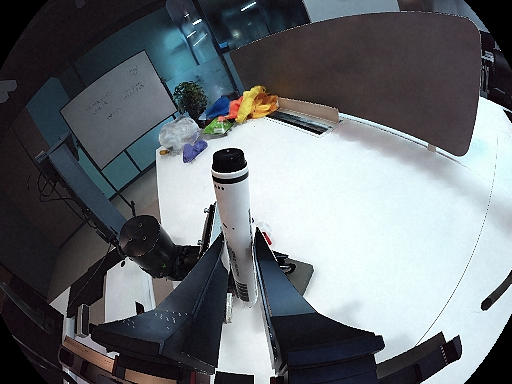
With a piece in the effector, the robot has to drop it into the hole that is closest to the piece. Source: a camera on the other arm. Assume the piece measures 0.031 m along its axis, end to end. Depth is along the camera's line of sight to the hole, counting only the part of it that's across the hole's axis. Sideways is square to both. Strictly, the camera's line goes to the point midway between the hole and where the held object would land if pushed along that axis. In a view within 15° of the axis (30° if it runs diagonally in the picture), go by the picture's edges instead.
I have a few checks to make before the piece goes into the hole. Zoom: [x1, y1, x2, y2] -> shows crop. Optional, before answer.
[240, 240, 340, 340]
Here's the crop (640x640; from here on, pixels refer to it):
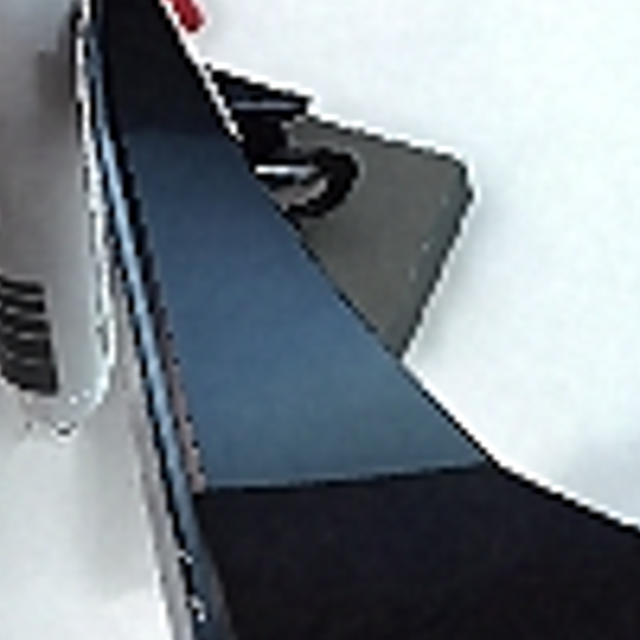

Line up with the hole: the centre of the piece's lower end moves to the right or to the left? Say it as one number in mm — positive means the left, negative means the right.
-7.8

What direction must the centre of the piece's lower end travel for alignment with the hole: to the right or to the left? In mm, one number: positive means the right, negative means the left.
7.8

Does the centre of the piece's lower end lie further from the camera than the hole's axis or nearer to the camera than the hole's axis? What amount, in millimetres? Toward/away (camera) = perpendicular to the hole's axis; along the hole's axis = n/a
nearer, 1.4 mm
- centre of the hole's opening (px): (319,181)
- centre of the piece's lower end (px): (288,190)
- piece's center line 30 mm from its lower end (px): (257,140)
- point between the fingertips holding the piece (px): (307,148)
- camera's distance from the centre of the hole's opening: 31.8 cm
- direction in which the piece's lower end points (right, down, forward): [0.35, 0.69, 0.63]

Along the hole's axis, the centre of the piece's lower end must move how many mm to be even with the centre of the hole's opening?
Unclear from this far: about 0 to 18 mm. A closer look would settle it.
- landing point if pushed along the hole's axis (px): (294,200)
